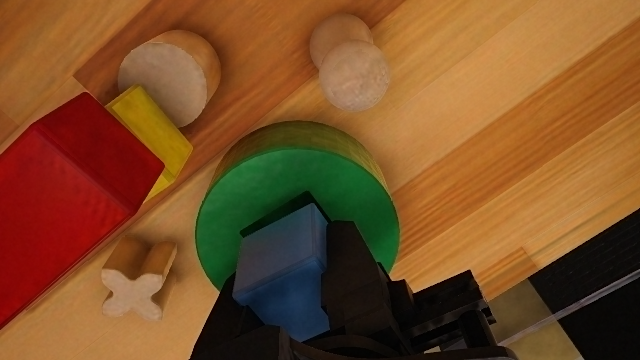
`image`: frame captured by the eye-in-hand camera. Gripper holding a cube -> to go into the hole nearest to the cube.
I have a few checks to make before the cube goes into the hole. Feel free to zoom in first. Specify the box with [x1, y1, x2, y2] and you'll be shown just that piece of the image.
[210, 130, 440, 360]
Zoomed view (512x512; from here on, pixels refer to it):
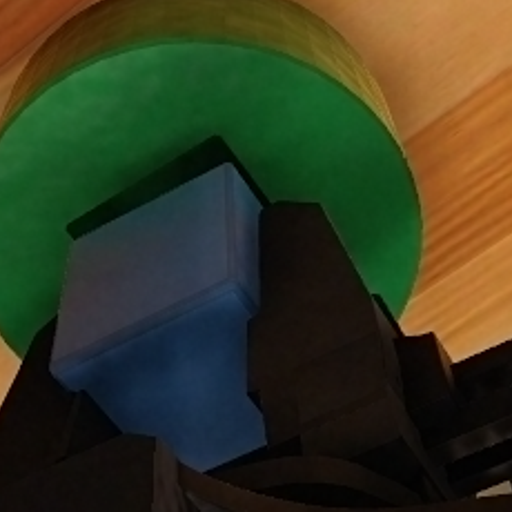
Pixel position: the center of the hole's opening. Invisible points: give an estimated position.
(196,252)
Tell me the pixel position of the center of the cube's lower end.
(200,268)
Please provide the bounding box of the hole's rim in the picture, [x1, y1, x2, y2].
[62, 132, 325, 360]
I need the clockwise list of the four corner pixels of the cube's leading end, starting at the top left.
(68,239), (229,156), (327,295), (175,367)
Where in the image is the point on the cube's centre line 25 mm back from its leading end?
(200,383)
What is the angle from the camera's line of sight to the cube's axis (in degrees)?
38 degrees
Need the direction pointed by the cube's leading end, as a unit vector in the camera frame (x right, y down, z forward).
[-0.04, -0.50, 0.87]
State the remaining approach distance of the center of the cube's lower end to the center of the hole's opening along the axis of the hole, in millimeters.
14.2 mm
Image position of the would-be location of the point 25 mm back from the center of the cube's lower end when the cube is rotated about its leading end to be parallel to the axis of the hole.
(199,369)
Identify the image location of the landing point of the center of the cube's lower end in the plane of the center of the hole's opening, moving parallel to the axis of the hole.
(201,222)
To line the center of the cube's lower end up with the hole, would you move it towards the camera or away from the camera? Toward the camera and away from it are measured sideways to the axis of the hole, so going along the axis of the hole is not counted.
Away
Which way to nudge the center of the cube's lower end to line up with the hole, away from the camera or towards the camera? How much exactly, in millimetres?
Away, 5.9 mm
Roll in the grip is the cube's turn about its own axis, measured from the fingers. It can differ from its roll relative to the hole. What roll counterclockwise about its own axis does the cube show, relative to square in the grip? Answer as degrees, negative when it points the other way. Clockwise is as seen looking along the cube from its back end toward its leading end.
1
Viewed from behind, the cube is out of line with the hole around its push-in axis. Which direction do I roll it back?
Counterclockwise
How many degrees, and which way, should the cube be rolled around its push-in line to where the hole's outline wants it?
3° counterclockwise.
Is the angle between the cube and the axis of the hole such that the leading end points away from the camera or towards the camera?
Towards
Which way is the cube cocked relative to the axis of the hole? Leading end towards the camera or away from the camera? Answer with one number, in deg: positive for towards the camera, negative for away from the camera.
5
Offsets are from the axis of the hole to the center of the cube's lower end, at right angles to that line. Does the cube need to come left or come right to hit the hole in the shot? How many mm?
Left, 0.8 mm
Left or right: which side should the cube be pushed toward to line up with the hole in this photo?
left
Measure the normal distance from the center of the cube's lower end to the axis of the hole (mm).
5.9 mm
